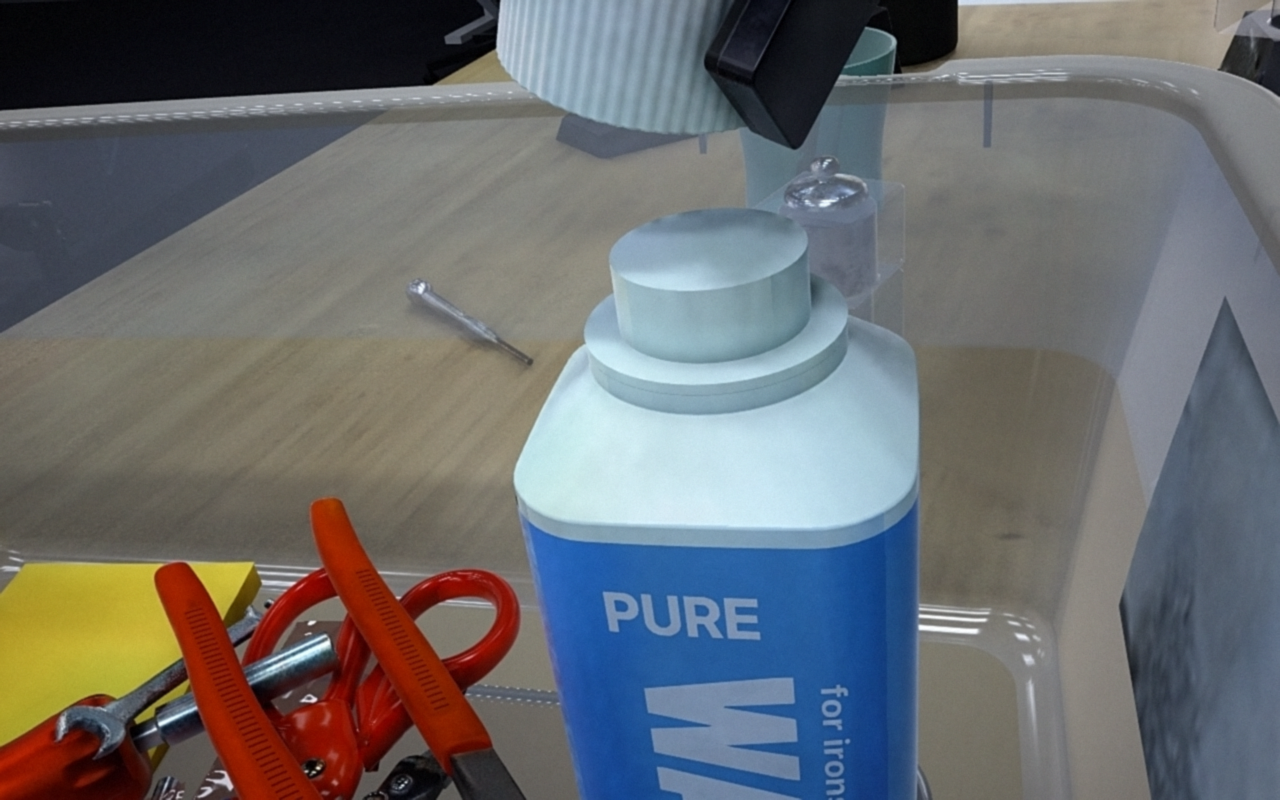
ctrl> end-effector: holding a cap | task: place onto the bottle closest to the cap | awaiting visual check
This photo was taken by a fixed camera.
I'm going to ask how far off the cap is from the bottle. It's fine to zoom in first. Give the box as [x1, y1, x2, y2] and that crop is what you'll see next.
[430, 0, 870, 440]
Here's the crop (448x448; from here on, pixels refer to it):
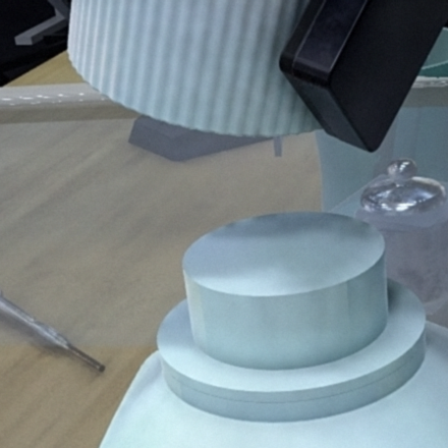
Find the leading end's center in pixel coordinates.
[215, 68]
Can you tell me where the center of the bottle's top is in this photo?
[282, 250]
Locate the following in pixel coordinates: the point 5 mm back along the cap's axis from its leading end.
[221, 33]
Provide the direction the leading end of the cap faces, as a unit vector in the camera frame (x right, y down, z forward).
[-0.15, 0.77, 0.62]
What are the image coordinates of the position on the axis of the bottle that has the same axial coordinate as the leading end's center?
[266, 87]
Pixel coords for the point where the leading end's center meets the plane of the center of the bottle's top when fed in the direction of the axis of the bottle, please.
[233, 222]
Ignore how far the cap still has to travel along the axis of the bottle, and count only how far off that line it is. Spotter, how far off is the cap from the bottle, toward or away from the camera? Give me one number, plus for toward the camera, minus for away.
-12.3 mm
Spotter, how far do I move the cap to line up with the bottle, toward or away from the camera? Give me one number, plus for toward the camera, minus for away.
+12.3 mm
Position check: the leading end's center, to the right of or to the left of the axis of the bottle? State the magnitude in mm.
Left, 6.5 mm
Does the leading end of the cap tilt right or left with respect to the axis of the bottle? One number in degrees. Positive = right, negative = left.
-15.5
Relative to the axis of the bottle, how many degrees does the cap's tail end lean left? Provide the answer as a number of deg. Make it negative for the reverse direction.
-15.5
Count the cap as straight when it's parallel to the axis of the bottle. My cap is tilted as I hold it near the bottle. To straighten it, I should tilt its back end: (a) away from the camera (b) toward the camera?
a
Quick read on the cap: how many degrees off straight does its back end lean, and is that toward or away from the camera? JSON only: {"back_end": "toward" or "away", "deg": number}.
{"back_end": "toward", "deg": 8.5}
